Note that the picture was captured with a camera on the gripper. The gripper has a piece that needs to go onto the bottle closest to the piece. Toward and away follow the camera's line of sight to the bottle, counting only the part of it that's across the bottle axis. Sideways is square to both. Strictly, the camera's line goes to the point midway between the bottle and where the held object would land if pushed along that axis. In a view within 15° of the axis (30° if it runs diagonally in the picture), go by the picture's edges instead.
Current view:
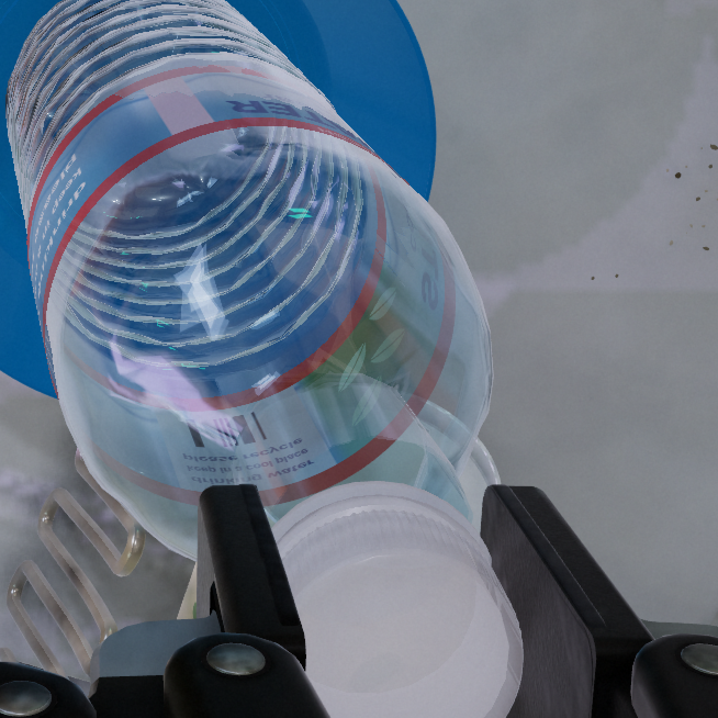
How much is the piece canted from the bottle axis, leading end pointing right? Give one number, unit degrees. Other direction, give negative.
+3

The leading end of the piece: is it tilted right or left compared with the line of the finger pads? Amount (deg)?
0 degrees

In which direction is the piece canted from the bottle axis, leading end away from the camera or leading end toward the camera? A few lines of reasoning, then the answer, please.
If it were straight, the piece would be seen about 38° from end-on
It's seen about 30° from end-on
Its back end leans 38 - 30 = 8° toward the camera, so its leading end points away from the camera
So: away

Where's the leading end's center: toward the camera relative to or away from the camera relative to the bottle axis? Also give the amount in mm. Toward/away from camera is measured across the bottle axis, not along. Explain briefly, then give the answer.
Leading end at (369, 597), bottle at (368, 533)
Gap along the axis ≈ 3.3 mm
Pushed straight on, it lands at (361, 581)
Its miss has a component of 39.1 px away from the camera
Scale that way ≈ 7.35 px/mm
Offset = 39.1 / 7.35 = 5.3 mm
So: 5.3 mm away
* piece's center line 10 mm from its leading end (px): (387, 643)
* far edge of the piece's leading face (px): (423, 698)
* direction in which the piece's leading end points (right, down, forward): [0.01, -0.21, 0.98]
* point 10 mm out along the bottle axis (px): (396, 583)
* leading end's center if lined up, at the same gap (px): (376, 549)
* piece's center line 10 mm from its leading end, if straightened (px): (398, 651)
